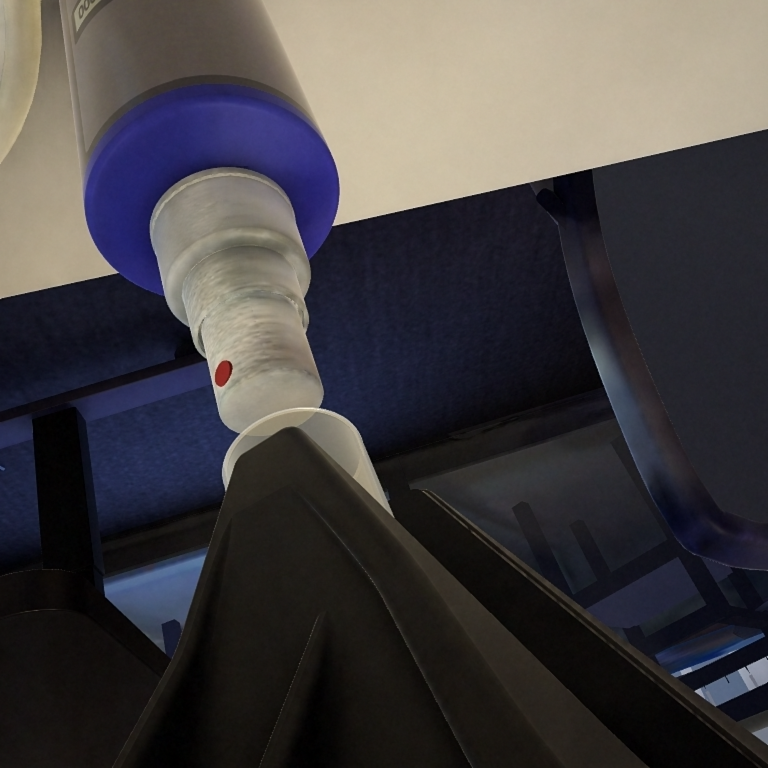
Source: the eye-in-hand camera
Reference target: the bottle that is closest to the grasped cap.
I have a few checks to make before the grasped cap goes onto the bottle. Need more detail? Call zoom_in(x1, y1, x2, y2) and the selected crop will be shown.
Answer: zoom_in(180, 300, 430, 550)
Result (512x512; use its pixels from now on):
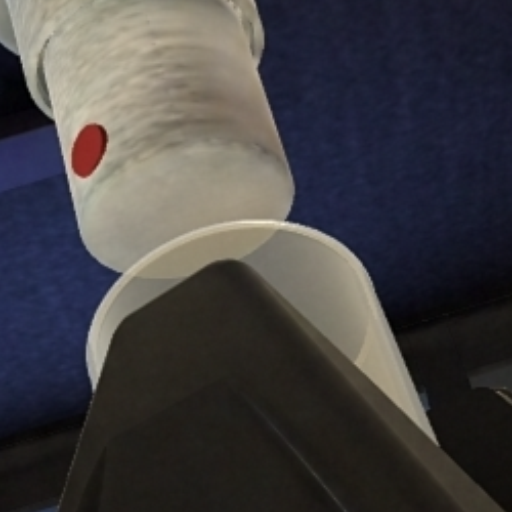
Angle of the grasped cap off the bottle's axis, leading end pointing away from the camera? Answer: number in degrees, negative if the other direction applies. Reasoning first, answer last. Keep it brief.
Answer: If it were straight, the grasped cap would be seen about 59° from end-on
It's seen about 42° from end-on
Its tail end leans 59 - 42 = 17° closer to the camera, so its leading end points farther from the camera
Answer: 17
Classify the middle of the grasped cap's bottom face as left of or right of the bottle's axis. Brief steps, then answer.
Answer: Leading end at x=235, y=337, bottle at x=191, y=218
Gap along the axis ≈ 11.5 mm
Pushed straight on, it lands at x=200, y=218
Its miss has a component of 9.2 px right
Scale that way ≈ 12.66 px/mm
Offset = 9.2 / 12.66 = 0.7 mm
Answer: right
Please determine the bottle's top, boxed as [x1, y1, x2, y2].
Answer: [82, 147, 295, 284]
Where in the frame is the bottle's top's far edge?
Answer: x=208, y=276
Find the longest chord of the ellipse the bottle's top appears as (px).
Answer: 219 px
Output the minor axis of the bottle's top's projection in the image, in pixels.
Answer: 127 px
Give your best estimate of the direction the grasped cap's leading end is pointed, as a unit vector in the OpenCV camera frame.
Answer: [-0.29, -0.56, 0.77]
